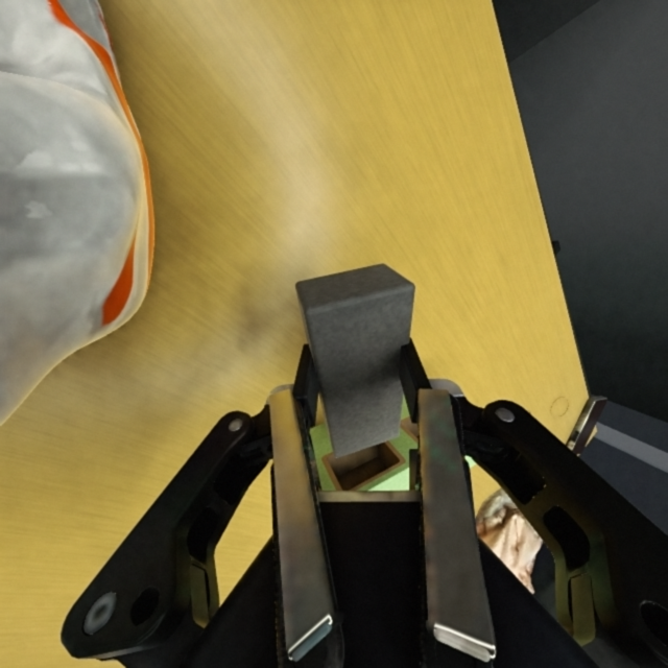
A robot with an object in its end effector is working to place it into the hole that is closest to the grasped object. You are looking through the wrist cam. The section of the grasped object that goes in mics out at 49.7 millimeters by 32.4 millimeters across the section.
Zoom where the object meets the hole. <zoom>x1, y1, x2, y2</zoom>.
<zoom>260, 220, 630, 590</zoom>
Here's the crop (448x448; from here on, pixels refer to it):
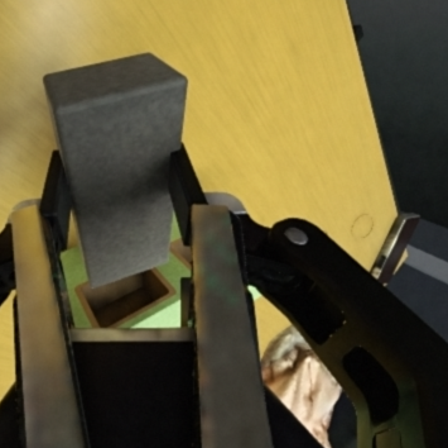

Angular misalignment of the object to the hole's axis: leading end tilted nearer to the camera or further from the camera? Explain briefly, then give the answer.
If it were straight, the object would be seen about 46° from end-on
It's seen about 31° from end-on
Its back end leans 46 - 31 = 15° nearer to the camera, so its leading end points further from the camera
=> Further

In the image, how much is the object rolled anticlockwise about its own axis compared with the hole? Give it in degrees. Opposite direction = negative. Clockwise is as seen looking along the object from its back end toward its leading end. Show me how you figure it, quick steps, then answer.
Across its leading end, its midline runs from (84, 265) to (157, 241)
Matched to the hole, that would run from (87, 272) to (153, 236)
So it's rolled about 11° clockwise
=> -11

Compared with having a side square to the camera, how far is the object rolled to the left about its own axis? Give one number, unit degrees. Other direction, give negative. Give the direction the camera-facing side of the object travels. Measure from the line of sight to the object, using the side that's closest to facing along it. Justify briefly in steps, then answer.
Across its leading end, its midline runs from (84, 265) to (157, 241)
Square to the camera, that would run from (83, 255) to (160, 251)
So it's rolled about 16° to the right
=> -16

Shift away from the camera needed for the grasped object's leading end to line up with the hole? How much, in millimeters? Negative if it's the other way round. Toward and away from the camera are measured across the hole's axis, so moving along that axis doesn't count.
-2.7

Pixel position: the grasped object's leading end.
(121, 253)

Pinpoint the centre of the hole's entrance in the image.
(124, 290)

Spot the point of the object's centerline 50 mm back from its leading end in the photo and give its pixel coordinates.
(117, 200)

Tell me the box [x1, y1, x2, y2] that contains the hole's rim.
[79, 258, 171, 330]

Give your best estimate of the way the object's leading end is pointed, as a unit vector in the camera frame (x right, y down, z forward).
[0.11, 0.80, 0.58]

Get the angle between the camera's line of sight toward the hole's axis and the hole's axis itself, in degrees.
40°

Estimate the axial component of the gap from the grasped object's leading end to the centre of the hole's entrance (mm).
28.6 mm

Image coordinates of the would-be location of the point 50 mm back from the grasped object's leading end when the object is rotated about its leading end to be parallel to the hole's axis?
(116, 184)

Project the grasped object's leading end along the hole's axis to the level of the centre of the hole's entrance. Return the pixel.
(124, 286)

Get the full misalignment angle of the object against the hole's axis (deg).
15°
